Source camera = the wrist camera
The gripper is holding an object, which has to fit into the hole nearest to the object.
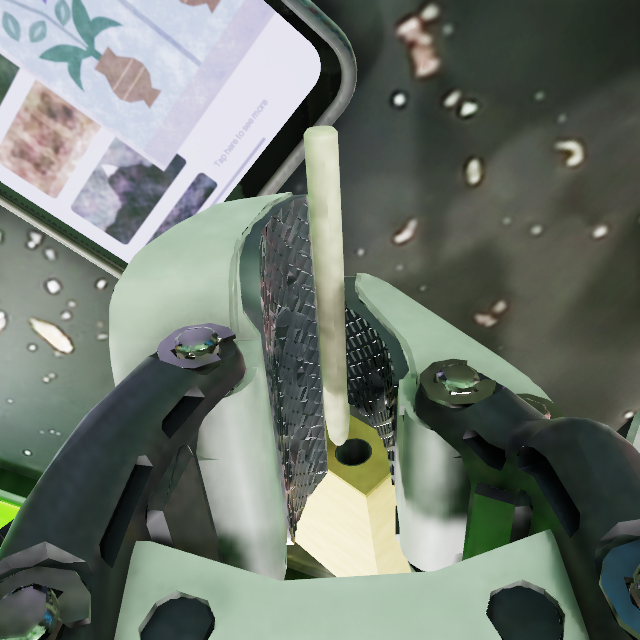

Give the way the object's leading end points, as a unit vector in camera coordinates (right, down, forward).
[0.06, 0.86, 0.51]

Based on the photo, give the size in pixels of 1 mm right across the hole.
4.3

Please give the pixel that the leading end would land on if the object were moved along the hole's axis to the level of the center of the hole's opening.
[340, 448]

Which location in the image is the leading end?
[339, 442]

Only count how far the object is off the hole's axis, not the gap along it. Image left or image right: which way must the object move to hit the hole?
Image right

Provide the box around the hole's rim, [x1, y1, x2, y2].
[336, 439, 370, 464]

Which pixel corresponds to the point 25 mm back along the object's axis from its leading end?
[333, 354]

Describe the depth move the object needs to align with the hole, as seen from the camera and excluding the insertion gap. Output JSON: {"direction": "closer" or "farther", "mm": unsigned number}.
{"direction": "closer", "mm": 1.8}

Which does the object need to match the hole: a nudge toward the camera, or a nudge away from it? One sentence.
It needs a nudge toward the camera.

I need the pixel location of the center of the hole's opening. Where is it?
[353, 451]

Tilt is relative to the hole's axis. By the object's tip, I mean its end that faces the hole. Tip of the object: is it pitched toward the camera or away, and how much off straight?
Toward, 2°

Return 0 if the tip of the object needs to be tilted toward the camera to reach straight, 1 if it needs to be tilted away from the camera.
1

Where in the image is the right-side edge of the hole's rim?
[370, 449]

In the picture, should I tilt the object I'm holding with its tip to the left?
No

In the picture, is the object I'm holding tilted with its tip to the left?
Yes

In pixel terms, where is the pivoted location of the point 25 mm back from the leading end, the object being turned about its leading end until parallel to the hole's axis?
[324, 358]

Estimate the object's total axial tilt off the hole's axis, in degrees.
5
